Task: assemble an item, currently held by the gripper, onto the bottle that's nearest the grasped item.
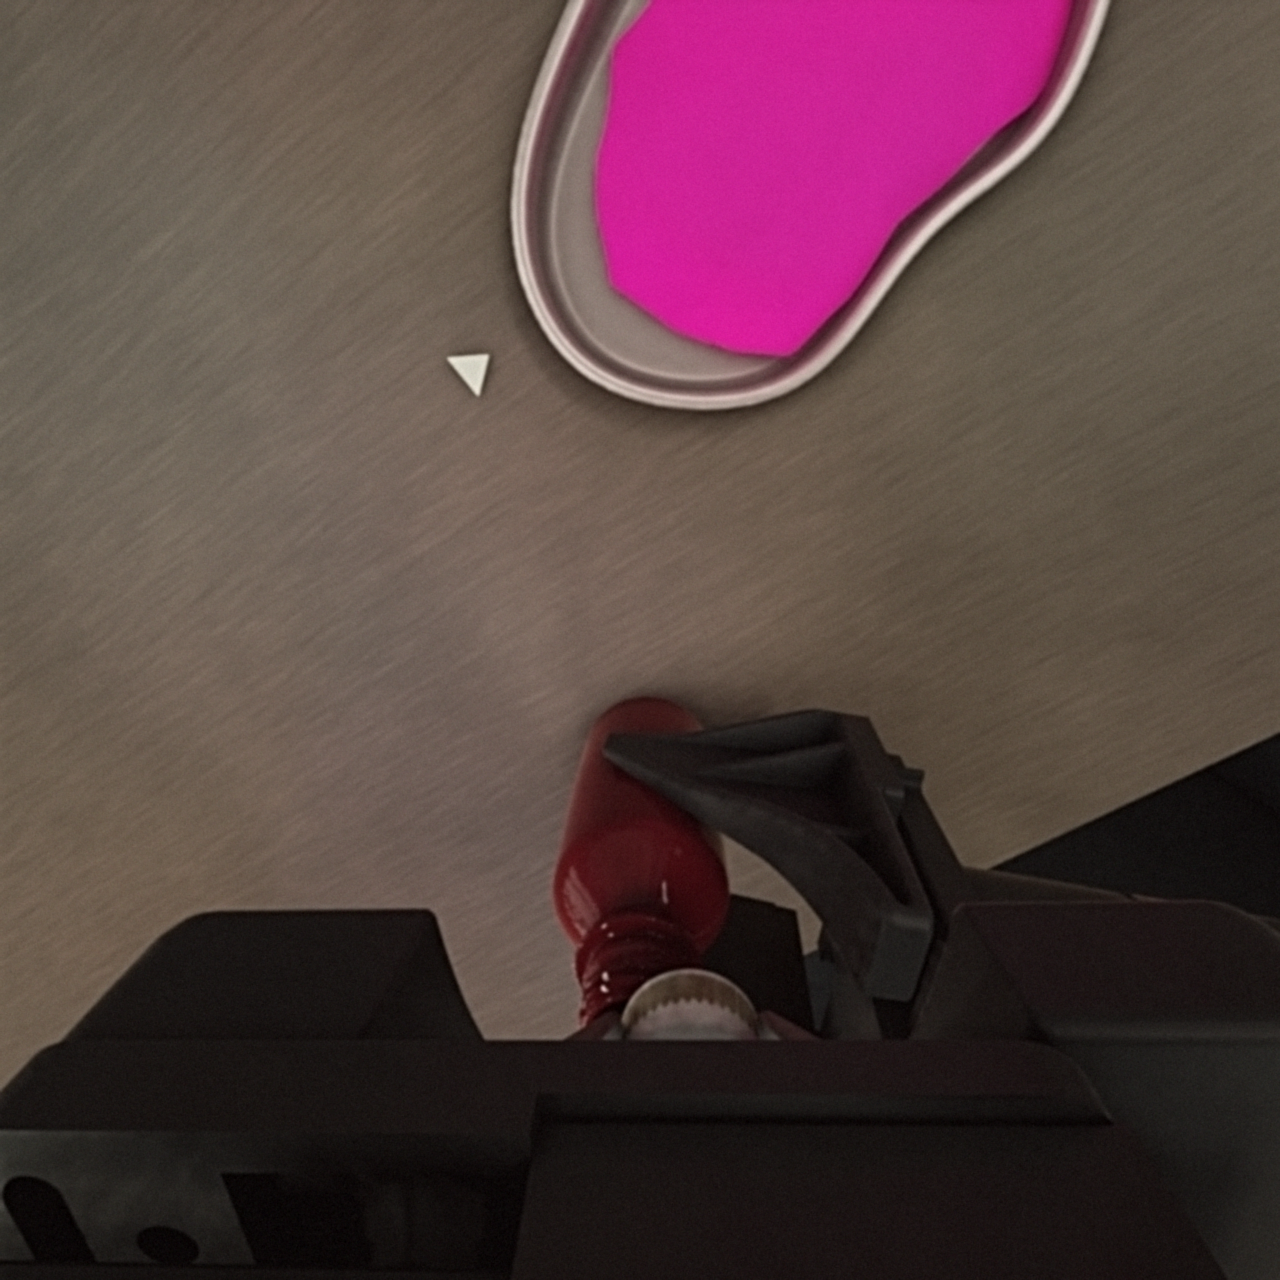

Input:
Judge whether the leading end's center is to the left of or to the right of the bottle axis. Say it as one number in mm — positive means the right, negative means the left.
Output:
12.4
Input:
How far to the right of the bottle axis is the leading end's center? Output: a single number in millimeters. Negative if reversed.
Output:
12.4
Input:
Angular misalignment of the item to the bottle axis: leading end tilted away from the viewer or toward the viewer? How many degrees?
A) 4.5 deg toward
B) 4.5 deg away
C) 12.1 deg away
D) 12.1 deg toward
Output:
C
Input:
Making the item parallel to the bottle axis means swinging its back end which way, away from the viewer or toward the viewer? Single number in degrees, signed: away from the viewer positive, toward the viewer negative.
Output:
12.1
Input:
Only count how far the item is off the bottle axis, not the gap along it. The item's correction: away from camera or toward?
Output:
Away from the camera.
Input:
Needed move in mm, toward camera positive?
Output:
-8.8 mm
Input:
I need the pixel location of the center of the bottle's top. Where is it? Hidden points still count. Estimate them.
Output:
(634, 1034)
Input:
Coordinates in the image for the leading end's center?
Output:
(689, 1033)
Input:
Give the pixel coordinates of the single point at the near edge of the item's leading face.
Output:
(690, 968)
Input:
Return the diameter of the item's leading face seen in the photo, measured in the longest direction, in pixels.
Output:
138 px
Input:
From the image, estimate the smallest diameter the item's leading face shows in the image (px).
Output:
127 px
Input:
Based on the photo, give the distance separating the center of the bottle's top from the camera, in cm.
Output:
18.3 cm
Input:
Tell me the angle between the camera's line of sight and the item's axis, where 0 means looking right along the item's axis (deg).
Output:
37.0 deg
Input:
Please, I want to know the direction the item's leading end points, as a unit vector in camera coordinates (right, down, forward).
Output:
[0.03, -0.12, 0.99]
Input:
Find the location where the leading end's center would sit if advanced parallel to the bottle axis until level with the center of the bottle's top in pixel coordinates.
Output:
(688, 1007)
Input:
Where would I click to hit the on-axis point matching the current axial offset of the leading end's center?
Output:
(633, 1061)
